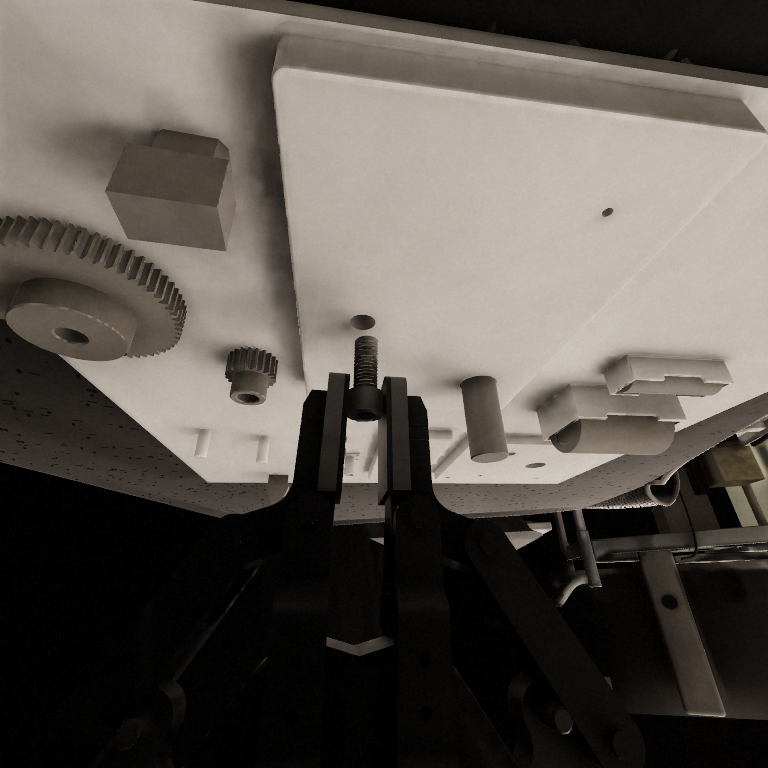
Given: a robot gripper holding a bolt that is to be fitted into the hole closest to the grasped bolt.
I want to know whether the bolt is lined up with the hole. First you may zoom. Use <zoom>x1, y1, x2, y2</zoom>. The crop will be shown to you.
<zoom>300, 270, 460, 430</zoom>
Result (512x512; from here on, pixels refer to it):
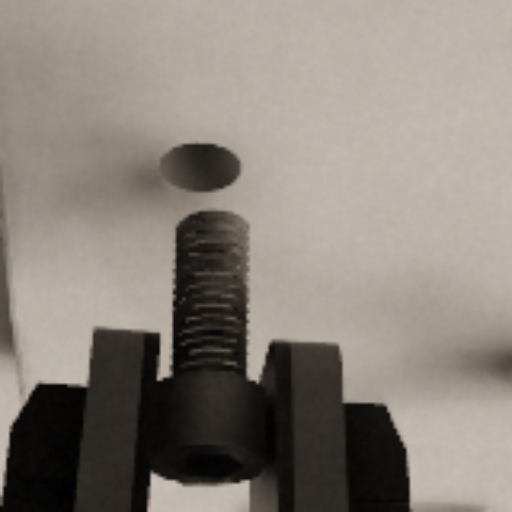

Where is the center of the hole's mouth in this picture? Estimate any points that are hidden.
[199, 169]

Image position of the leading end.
[212, 227]

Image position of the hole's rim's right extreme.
[240, 169]

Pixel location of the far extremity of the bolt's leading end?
[212, 246]

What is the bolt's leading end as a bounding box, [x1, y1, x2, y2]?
[175, 208, 249, 246]

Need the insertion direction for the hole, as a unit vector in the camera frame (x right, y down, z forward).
[-0.03, -0.89, 0.46]

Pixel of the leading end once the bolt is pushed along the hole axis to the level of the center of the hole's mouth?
[212, 185]

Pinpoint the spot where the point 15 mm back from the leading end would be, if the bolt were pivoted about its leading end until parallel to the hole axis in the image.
[213, 346]

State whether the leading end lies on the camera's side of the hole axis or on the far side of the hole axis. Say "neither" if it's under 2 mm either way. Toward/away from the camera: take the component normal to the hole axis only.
far side

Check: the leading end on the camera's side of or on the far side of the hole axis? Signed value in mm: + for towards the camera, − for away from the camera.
-3.1

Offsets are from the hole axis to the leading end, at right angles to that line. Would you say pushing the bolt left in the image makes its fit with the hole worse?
No

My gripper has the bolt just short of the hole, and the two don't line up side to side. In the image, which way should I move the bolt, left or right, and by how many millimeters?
Left, 1.4 mm

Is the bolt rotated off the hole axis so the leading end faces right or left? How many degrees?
right, 1°

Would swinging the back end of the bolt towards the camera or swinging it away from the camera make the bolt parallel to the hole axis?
towards

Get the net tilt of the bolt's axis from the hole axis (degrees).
3°
